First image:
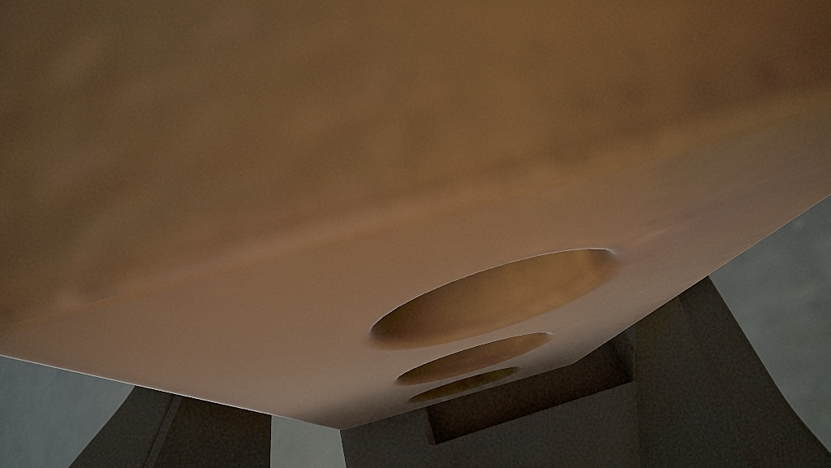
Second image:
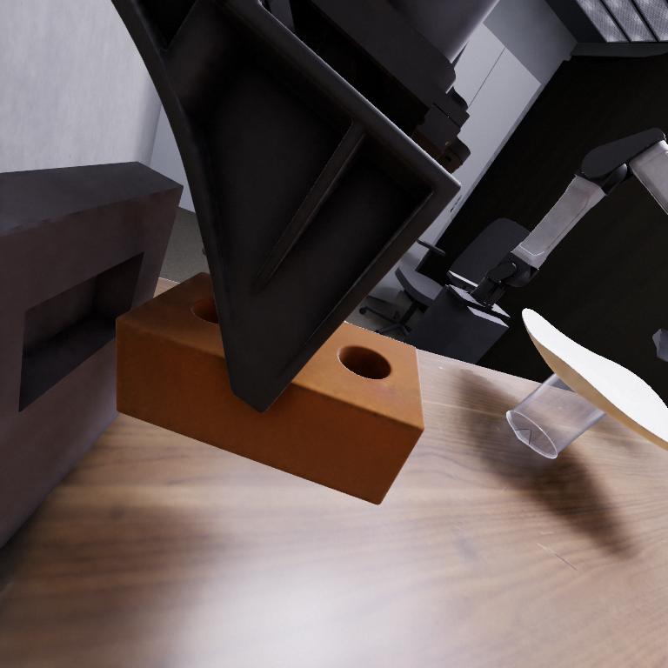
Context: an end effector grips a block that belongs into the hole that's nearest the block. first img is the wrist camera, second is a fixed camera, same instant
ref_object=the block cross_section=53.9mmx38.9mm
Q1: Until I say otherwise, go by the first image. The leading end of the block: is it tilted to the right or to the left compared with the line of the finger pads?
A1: left
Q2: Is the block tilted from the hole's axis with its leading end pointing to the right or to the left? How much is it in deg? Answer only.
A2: left, 7°
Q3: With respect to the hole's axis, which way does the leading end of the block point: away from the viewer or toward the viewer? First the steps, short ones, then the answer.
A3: Leading end at (435, 313)
50 mm back along its center line: (433, 231)
If it were straight, that would be at (382, 189)
The difference has a component of 49.8 px toward the viewer
At about 5.43 px/mm, that's 49.8 / 5.43 = 9.2 mm
Its tail end leans asin(9.2 / 50) = 11° that way, so its leading end points away from the viewer
=> away
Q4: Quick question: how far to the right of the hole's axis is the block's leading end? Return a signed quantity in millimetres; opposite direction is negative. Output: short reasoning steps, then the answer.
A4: Leading end at (435, 313), hole at (509, 336)
Gap along the axis ≈ 19.0 mm
Pushed straight in, it lands at (447, 340)
Its miss has a component of 60.5 px to the left
Scale that way ≈ 3.85 px/mm
Offset = 60.5 / 3.85 = 15.7 mm
=> -15.7
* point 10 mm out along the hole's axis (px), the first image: (507, 322)
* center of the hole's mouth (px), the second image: (89, 322)
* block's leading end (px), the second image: (162, 333)
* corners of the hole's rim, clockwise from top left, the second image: (25, 310), (144, 250), (125, 328), (18, 413)
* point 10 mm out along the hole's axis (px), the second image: (118, 334)
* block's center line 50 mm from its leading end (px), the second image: (279, 375)
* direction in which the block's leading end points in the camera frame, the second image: [-0.94, -0.33, 0.01]
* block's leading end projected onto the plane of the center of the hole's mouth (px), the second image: (115, 312)
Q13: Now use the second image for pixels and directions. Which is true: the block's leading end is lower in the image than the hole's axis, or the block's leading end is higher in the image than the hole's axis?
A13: higher
